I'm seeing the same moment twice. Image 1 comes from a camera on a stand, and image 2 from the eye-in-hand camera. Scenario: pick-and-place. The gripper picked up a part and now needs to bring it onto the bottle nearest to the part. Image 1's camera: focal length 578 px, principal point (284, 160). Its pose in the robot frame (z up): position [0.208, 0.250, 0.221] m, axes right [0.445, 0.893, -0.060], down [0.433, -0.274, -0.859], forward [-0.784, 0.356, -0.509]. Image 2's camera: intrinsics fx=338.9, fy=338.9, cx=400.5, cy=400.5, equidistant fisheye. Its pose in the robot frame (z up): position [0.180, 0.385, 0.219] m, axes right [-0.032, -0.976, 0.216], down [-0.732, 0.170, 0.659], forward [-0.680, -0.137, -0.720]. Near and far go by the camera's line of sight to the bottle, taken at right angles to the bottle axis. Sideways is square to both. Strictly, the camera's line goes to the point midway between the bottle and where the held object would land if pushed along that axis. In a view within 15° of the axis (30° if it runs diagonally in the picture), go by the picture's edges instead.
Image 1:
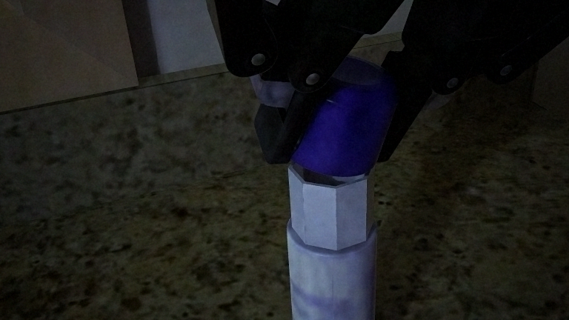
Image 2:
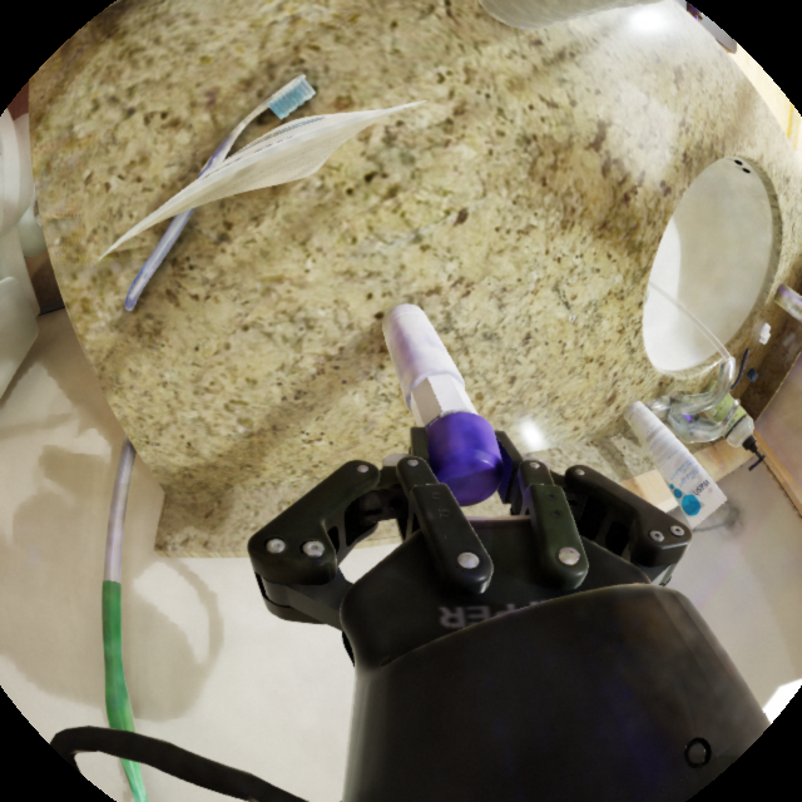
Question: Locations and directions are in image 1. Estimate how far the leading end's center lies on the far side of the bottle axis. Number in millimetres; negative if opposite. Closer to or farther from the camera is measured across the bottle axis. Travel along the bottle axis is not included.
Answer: -0.6
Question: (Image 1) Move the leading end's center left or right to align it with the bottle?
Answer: Right
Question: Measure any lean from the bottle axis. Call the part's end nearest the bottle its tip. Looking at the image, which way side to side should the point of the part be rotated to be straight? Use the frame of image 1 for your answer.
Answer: Right
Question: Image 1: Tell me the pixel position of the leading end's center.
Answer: (326, 150)
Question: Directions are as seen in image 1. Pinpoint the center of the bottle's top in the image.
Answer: (331, 164)
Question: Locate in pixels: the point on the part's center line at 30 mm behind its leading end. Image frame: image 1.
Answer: (347, 73)
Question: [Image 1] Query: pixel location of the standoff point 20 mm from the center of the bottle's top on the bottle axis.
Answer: (330, 115)
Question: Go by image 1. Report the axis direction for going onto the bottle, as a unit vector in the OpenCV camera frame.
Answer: [0.06, 0.86, 0.51]
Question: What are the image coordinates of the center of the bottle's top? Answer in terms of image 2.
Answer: (451, 430)
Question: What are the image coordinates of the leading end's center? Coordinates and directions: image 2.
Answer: (458, 439)
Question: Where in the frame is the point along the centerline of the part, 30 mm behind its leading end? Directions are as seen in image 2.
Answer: (466, 485)
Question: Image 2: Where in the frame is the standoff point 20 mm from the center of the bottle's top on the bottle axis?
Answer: (464, 460)
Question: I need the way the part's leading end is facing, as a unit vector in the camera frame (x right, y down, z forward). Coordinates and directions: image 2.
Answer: [0.01, -0.58, 0.81]
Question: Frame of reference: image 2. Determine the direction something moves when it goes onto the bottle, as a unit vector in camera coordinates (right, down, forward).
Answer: [-0.22, -0.66, 0.72]
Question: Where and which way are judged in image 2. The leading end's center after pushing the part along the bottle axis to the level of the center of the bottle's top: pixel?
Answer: (454, 429)
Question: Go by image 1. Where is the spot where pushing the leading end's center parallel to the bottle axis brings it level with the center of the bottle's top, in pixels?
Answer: (326, 165)
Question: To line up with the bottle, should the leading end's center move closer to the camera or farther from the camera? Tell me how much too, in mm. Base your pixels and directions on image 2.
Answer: Closer, 0.7 mm
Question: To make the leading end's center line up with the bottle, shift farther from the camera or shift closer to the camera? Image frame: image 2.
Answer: Closer
